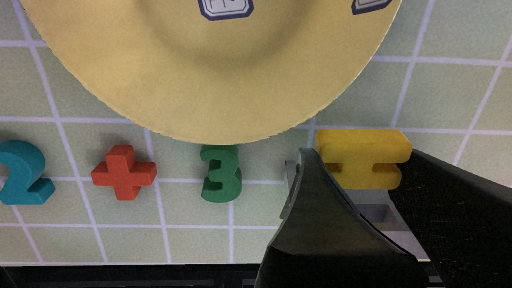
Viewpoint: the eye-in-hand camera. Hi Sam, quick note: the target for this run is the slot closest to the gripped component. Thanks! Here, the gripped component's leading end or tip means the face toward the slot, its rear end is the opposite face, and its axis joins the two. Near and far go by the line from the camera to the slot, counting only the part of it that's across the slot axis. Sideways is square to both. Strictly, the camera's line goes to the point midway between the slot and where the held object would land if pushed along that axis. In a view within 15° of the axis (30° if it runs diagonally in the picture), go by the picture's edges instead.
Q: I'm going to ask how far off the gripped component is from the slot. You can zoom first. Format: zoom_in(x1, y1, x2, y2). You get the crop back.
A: zoom_in(250, 88, 450, 288)
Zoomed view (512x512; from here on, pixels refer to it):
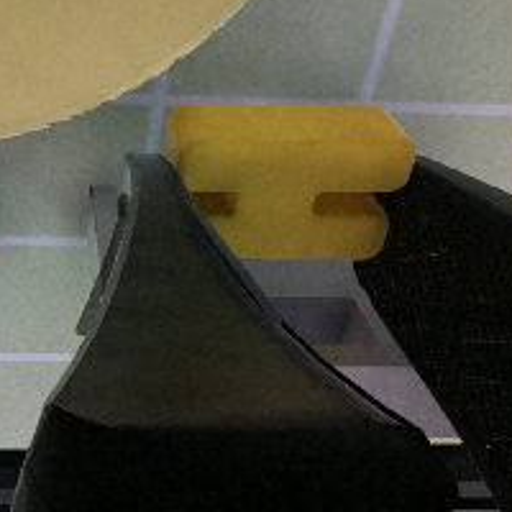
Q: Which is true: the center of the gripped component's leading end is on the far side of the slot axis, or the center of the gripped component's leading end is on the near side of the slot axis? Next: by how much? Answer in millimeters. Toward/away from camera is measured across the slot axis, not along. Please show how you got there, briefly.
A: Leading end at (260, 238), slot at (267, 319)
Gap along the axis ≈ 18.6 mm
Pushed straight in, it lands at (244, 323)
Its miss has a component of 9.7 px to the near side
Scale that way ≈ 3.72 px/mm
Offset = 9.7 / 3.72 = 2.6 mm
=> near side, 2.6 mm
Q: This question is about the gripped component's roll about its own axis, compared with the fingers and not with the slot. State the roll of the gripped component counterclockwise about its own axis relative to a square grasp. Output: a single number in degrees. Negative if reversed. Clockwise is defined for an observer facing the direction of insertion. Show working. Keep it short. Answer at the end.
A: Across its leading end, its midline runs from (159, 237) to (362, 239)
Square in the fingers, that would run from (160, 241) to (360, 235)
So it's rolled about 3° clockwise
=> -3
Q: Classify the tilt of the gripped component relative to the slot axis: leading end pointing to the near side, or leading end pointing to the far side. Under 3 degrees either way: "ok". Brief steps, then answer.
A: Leading end at (260, 238)
20 mm back along its center line: (286, 136)
If it were straight, that would be at (280, 130)
The difference has a component of 4.2 px to the near side
At about 2.94 px/mm, that's 4.2 / 2.94 = 1.4 mm
Its rear end leans asin(1.4 / 20) = 4° that way, so its leading end points to the far side
=> far side
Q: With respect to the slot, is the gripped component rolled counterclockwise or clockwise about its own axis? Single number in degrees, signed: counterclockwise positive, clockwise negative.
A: 0
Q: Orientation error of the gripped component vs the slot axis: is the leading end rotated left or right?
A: left
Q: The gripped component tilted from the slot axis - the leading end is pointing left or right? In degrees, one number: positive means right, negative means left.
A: -3
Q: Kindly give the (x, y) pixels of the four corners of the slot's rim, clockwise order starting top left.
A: (163, 296), (352, 296), (381, 344), (174, 343)
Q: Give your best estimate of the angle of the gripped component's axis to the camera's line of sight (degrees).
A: 51 degrees
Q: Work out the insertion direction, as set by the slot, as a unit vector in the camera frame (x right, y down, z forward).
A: [0.02, 0.88, 0.48]
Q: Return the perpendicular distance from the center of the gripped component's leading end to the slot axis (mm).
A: 4.4 mm
